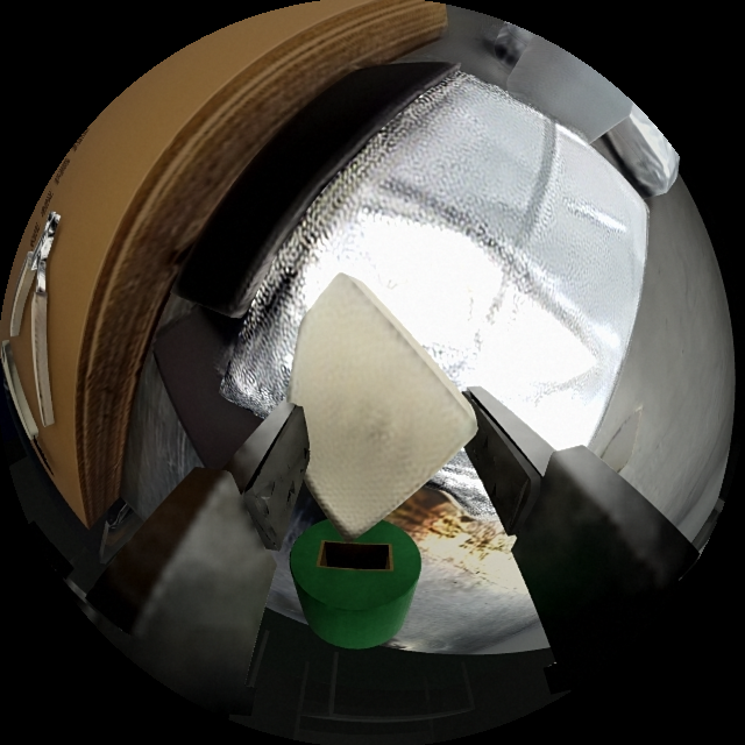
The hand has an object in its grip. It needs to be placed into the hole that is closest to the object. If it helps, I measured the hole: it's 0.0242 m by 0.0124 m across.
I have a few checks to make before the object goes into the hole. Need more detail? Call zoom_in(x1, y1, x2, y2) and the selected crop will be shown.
zoom_in(200, 250, 650, 700)
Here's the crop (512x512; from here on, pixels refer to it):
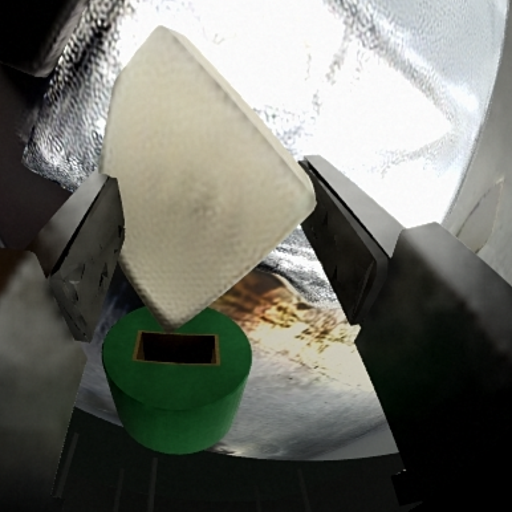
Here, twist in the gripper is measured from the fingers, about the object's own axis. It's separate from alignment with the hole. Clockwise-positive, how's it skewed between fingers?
+18°
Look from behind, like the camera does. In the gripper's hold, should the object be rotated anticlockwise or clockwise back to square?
It should be rotated anticlockwise by 18 degrees.
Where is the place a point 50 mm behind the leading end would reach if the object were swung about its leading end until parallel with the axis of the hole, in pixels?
(177, 155)
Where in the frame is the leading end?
(175, 321)
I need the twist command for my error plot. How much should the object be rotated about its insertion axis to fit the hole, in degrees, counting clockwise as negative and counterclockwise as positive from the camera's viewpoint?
19°
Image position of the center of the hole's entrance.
(176, 348)
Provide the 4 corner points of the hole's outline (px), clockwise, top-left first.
(141, 331), (214, 335), (216, 363), (135, 359)
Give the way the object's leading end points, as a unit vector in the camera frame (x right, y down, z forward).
[-0.04, 0.98, 0.18]
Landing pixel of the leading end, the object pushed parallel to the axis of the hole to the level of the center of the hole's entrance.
(175, 348)
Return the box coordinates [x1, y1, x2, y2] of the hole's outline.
[135, 331, 216, 363]
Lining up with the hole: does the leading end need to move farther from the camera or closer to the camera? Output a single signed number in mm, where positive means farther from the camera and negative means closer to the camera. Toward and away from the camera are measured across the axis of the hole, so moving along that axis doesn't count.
+0.2
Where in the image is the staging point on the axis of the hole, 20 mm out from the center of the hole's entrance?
(177, 305)
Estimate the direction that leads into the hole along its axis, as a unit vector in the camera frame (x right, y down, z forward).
[-0.04, 0.98, 0.19]
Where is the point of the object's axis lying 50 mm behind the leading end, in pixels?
(177, 154)
